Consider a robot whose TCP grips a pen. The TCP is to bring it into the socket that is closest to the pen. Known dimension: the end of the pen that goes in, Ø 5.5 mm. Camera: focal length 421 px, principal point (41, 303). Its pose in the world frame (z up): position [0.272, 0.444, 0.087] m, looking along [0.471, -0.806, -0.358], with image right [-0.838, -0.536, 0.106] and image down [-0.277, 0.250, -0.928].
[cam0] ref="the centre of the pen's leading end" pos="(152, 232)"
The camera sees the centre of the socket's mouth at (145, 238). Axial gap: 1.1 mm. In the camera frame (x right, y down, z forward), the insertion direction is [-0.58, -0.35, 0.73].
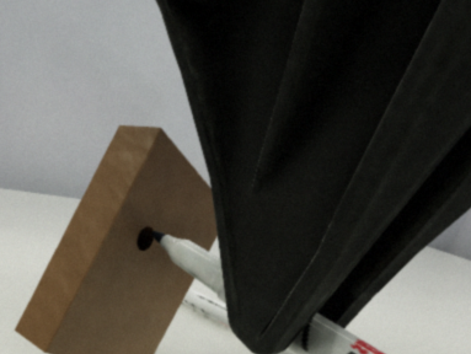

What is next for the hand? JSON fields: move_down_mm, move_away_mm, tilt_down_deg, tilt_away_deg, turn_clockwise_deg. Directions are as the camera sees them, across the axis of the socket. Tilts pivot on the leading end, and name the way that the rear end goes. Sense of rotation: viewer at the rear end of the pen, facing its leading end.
{"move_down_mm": 2.7, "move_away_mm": -1.0, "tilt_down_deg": -12, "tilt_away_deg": 8, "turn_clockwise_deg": 0}
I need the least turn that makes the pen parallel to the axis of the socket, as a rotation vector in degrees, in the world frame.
[4, 9, 11]
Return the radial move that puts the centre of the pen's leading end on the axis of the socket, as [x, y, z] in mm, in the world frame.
[0.6, 1.4, -2.4]
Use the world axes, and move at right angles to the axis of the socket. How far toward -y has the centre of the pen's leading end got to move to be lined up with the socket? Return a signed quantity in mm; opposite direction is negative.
-1.4
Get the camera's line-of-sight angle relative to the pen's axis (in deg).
45.3
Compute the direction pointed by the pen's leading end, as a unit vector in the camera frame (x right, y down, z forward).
[-0.40, -0.52, 0.75]
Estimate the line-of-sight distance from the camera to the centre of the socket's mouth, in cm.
14.7 cm
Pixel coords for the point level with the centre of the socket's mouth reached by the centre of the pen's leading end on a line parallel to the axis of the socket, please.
(150, 231)
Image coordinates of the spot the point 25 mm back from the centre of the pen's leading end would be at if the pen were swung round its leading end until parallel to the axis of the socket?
(219, 251)
